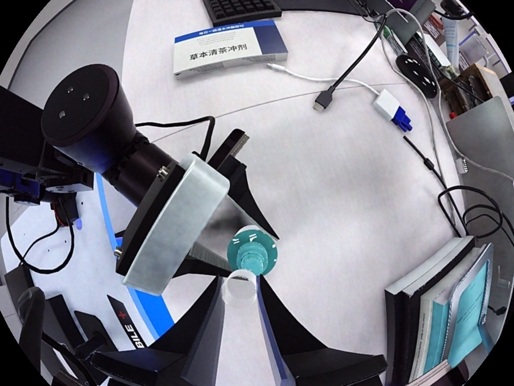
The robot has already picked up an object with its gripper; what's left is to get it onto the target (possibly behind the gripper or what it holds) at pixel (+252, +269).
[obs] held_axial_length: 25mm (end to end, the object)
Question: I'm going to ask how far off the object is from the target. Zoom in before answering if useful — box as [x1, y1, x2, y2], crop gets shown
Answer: [190, 240, 290, 340]
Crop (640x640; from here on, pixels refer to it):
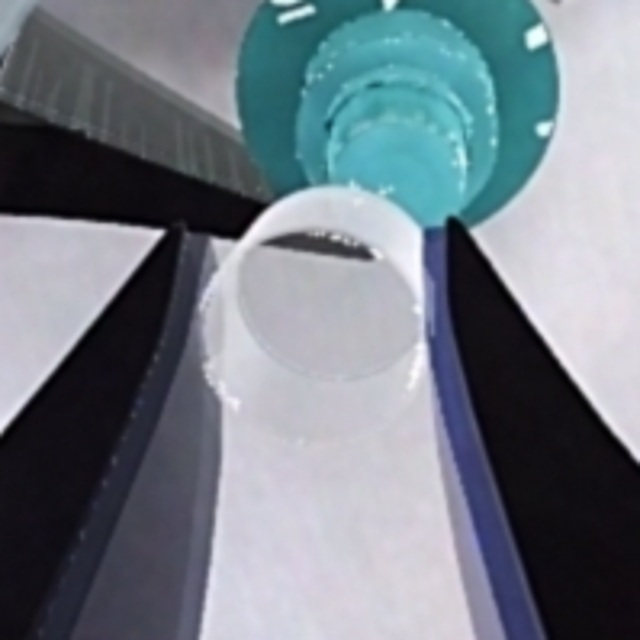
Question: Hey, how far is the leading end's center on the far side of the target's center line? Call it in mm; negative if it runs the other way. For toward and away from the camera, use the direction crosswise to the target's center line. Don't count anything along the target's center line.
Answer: +8.7
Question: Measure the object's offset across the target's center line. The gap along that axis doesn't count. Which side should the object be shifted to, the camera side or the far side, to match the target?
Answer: The camera side, 8.7 mm.
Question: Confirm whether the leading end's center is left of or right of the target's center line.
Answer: Left
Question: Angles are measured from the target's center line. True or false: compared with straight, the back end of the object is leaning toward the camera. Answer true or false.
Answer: true
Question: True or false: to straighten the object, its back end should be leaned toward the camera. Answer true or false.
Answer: false
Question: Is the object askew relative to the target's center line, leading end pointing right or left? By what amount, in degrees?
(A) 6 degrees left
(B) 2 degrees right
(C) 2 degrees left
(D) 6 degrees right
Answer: B
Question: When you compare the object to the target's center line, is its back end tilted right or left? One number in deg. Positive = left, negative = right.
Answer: +2
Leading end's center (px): (336, 284)
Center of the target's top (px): (396, 189)
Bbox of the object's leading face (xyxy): [234, 185, 438, 380]
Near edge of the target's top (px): (403, 122)
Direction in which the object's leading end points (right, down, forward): [0.01, 0.28, 0.96]
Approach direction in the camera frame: [-0.01, 0.09, 1.00]
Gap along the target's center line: 7.4 mm
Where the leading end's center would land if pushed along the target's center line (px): (340, 259)
